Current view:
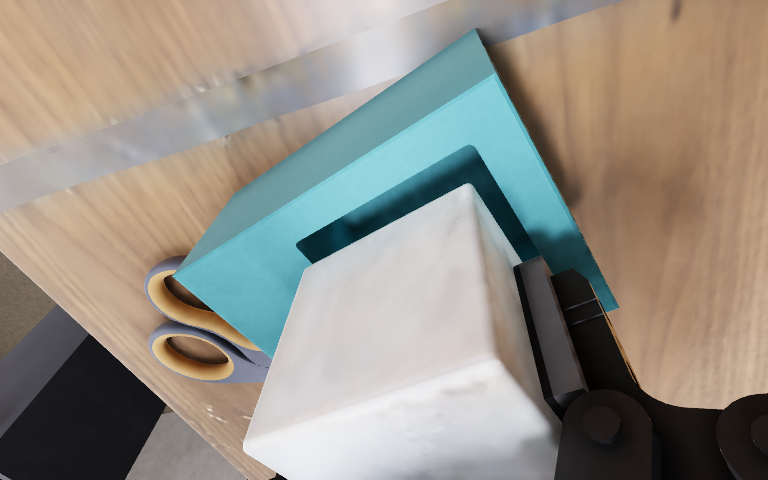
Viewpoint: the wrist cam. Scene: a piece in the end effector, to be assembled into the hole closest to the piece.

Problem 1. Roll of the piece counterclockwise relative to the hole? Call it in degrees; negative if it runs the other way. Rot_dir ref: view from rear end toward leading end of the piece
0
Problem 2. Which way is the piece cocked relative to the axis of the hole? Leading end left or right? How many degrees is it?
0°
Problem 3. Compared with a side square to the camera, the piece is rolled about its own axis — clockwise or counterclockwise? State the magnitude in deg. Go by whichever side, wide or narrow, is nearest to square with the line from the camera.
counterclockwise, 31°
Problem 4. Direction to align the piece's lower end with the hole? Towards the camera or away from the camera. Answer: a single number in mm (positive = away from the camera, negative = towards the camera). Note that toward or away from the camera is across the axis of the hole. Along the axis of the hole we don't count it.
-5.1
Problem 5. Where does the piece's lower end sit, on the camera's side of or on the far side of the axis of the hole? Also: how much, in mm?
far side, 5.1 mm
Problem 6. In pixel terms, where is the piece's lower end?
x=431, y=291
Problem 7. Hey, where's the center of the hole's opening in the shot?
x=430, y=270
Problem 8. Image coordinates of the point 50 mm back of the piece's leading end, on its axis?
x=433, y=466
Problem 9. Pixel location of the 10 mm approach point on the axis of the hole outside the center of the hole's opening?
x=431, y=294
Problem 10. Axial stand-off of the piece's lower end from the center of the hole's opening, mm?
3.2 mm
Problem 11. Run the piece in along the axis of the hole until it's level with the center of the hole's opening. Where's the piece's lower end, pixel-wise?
x=431, y=283
